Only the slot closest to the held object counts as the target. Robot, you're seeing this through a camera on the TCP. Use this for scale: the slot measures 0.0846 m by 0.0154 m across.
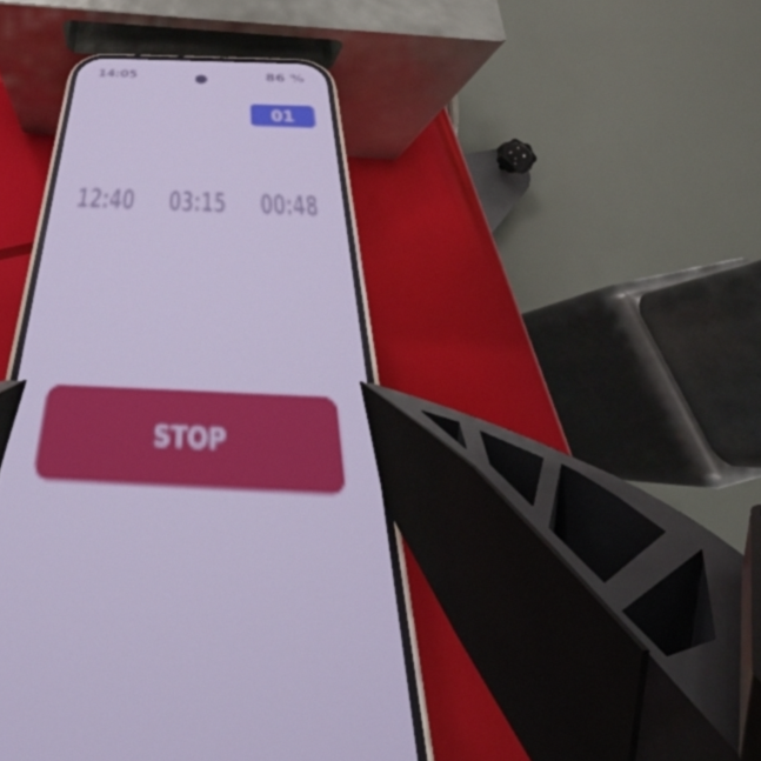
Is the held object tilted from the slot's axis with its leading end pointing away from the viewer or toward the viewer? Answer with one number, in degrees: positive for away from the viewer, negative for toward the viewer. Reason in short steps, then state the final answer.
If it were straight, the held object would be seen about 53° from end-on
It's seen about 45° from end-on
Its back end leans 53 - 45 = 8° toward the viewer, so its leading end points away from the viewer
So: 8
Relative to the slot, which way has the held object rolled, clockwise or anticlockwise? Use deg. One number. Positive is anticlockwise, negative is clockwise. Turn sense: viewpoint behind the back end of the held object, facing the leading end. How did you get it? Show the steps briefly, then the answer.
Across its leading end, its midline runs from (91, 62) to (312, 68)
Matched to the slot, that would run from (90, 57) to (310, 74)
So it's rolled about 4° anticlockwise
So: 4
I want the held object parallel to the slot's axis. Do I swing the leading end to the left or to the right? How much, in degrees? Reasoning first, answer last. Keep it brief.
Leading end at (201, 65)
50 mm back along its center line: (197, 202)
If it were straight, that would be at (196, 215)
The difference has a component of 0.4 px to the right
At about 3.72 px/mm, that's 0.4 / 3.72 = 0.1 mm
Its back end leans asin(0.1 / 50) = 0° that way
So: 0°
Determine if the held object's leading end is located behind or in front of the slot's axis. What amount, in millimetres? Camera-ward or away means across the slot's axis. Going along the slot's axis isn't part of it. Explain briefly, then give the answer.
Leading end at (201, 65), slot at (202, 46)
Gap along the axis ≈ 4.7 mm
Pushed straight in, it lands at (201, 53)
Its miss has a component of 6.9 px away from the viewer
Scale that way ≈ 2.06 px/mm
Offset = 6.9 / 2.06 = 3.3 mm
So: 3.3 mm behind
